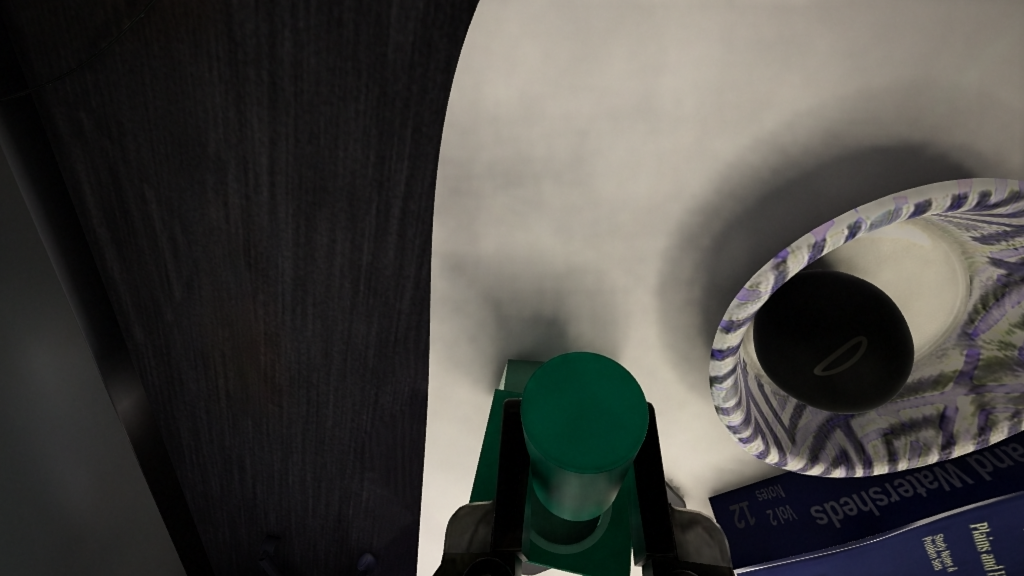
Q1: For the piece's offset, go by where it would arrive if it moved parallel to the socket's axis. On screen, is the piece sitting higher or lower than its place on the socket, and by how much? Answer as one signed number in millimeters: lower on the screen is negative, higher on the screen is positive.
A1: +3 mm

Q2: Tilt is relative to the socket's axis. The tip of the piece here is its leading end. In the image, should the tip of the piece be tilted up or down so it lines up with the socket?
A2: up

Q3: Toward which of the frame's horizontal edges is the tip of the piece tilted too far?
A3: Toward the bottom edge

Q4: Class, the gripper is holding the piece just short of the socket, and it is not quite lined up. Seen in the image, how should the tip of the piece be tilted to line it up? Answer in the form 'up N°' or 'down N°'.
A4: up 4°

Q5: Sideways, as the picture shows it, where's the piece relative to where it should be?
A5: Too far right
